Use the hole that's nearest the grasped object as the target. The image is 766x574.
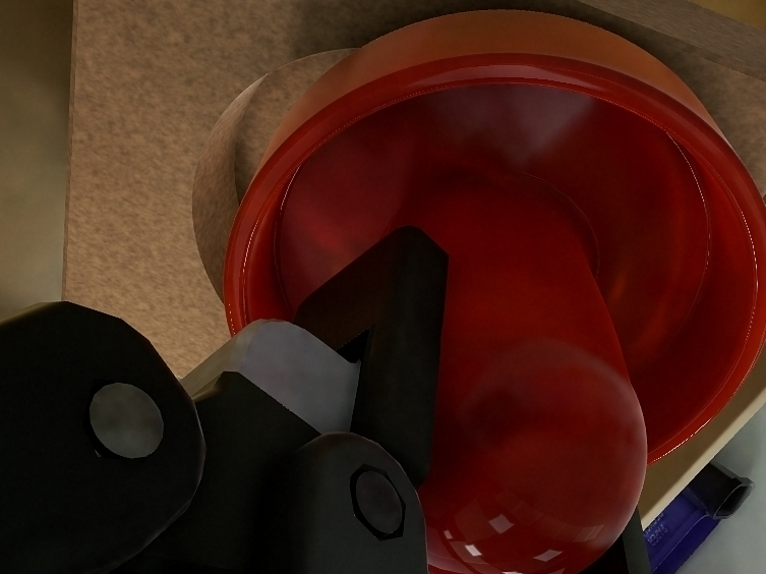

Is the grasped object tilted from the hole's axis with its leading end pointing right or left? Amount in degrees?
left, 8.1°
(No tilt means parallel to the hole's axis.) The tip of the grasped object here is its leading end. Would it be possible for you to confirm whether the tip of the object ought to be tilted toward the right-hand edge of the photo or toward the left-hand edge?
It ought to be tilted toward the right-hand edge.
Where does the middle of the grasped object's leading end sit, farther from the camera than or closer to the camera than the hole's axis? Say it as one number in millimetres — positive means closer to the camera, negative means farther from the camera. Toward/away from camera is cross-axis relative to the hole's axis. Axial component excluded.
+15.1
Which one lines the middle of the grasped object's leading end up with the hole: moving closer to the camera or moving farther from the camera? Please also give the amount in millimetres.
farther, 15.1 mm
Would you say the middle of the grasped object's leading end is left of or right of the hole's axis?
right
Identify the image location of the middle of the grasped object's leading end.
x=483, y=251
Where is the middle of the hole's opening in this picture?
x=381, y=253
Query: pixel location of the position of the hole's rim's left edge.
x=193, y=187
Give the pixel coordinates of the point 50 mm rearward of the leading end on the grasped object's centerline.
x=497, y=501
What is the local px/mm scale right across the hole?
5.3
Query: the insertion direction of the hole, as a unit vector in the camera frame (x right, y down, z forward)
[0.23, -0.54, 0.81]
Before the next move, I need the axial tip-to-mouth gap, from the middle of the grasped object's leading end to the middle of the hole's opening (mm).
12.6 mm
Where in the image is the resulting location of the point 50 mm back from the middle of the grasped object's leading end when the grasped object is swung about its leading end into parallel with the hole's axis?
x=428, y=488
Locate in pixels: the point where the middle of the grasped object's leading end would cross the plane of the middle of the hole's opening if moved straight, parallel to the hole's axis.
x=492, y=215
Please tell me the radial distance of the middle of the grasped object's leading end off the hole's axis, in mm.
22.4 mm
